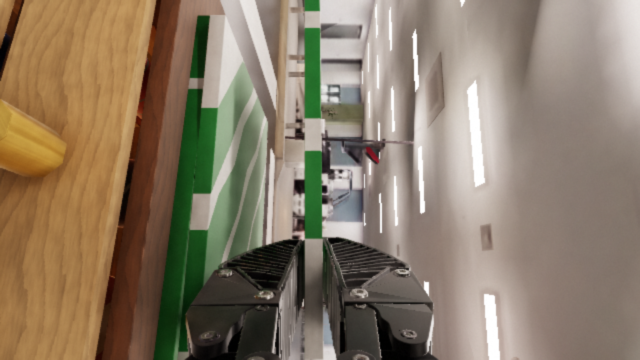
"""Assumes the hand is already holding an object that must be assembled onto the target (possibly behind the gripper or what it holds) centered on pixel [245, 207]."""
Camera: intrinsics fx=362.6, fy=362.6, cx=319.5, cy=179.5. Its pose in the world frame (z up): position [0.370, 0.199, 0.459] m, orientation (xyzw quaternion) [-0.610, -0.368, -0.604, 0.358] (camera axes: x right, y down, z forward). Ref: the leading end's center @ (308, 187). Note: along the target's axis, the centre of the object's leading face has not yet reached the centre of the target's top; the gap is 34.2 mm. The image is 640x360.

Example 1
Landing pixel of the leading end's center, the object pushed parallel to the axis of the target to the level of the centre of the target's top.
(248, 186)
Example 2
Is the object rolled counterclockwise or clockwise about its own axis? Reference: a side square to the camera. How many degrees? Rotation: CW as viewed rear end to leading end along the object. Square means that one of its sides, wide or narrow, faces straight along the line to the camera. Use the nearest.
clockwise, 10 deg
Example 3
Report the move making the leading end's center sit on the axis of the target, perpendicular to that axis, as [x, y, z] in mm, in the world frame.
[6.0, -12.8, 0.0]
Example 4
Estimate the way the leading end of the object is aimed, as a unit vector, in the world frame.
[0.00, -0.02, -1.00]
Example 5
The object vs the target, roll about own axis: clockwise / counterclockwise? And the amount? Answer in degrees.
counterclockwise, 2 deg
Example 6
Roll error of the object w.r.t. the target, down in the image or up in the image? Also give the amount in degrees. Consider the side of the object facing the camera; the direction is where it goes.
down, 2 deg
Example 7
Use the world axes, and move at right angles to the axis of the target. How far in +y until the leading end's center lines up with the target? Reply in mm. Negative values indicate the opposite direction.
-12.8
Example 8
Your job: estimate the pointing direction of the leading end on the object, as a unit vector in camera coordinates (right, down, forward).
[-1.00, 0.01, 0.00]
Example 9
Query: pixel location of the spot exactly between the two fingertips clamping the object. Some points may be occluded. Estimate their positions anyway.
(313, 265)
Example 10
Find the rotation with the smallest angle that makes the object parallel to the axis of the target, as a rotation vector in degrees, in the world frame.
[1, 0, 0]
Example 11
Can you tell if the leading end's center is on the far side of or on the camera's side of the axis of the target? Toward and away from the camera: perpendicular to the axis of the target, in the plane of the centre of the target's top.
far side
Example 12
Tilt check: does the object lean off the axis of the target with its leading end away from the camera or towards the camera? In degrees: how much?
towards, 1 deg
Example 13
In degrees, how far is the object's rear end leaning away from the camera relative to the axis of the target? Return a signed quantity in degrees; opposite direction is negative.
+1
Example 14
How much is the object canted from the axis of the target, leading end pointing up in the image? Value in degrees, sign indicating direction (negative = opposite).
-1
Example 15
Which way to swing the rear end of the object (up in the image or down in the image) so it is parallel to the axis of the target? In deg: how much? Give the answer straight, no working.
down, 1 deg
